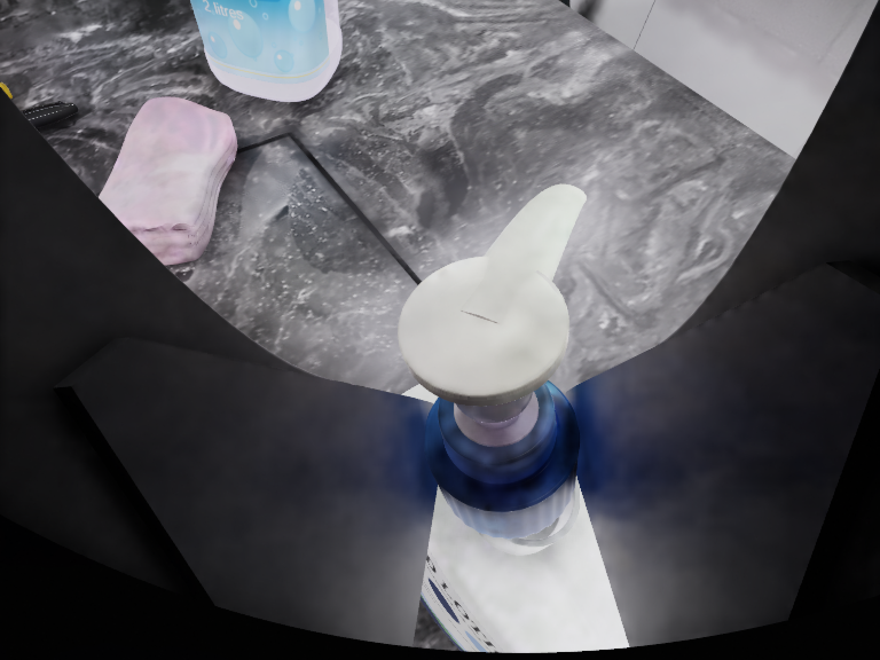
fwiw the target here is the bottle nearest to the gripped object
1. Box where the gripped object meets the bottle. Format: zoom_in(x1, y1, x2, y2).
zoom_in(360, 180, 840, 660)
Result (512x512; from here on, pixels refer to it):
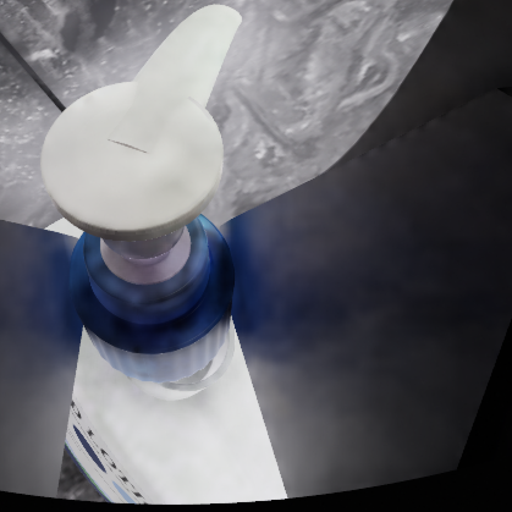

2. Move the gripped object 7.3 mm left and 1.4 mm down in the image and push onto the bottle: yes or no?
No. That move goes the wrong way. Tilt the gripped object's tail end 15.0 deg right and 4.0 deg down in the image, pivoting on its leading end. Shift the gripped object 7.3 mm right and 1.4 mm down in the image. Then slide it straight on.
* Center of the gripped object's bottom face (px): [156, 308]
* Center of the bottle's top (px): [179, 329]
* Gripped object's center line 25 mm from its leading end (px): [148, 257]
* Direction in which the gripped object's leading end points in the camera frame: [0.17, 0.58, 0.80]
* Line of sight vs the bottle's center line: 20.6 deg
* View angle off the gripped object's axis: 20.1 deg
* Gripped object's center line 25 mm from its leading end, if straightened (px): [187, 266]
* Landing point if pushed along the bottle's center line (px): [147, 321]
